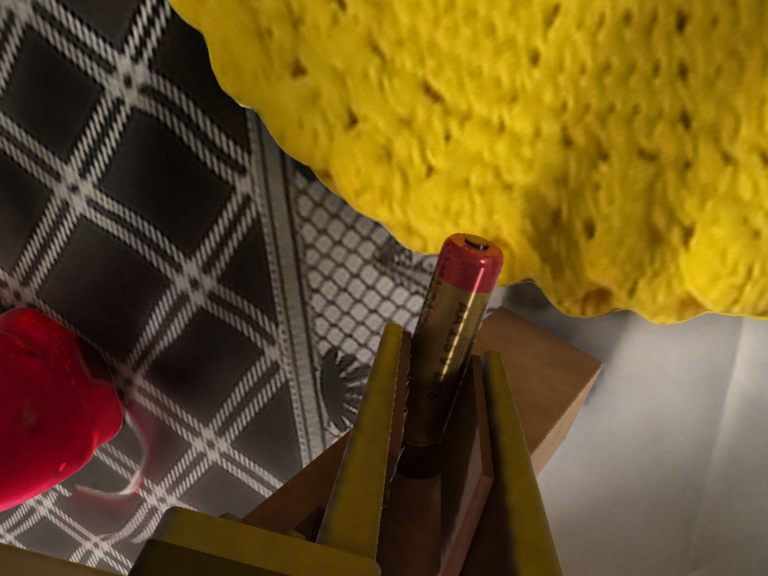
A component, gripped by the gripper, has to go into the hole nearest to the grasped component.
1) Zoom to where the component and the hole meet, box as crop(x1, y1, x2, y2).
crop(270, 250, 550, 530)
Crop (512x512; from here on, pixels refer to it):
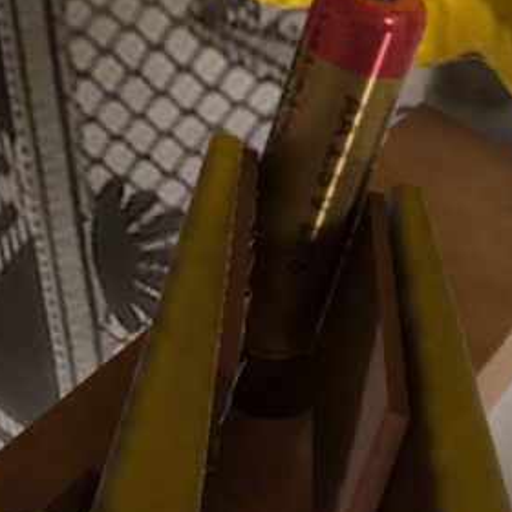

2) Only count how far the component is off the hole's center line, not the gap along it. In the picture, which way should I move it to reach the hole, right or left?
right

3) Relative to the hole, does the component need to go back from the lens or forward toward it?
Forward toward the lens, 2.8 mm.

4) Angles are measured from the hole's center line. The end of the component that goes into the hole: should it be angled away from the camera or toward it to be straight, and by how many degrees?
Away from the camera, 8.8°

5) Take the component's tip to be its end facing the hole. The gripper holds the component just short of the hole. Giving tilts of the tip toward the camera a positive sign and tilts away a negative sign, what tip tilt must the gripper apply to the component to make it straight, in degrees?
-8.8°

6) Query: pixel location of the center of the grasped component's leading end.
(261, 328)

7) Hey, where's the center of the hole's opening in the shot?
(259, 369)

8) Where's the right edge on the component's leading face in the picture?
(311, 346)

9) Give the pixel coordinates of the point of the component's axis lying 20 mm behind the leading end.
(305, 199)

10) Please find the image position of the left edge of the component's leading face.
(211, 309)

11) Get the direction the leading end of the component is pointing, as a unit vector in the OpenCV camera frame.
[-0.26, 0.88, 0.40]

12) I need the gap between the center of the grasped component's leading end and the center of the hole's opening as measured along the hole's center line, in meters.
0.0044

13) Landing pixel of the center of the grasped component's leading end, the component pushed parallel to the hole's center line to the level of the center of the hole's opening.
(253, 351)
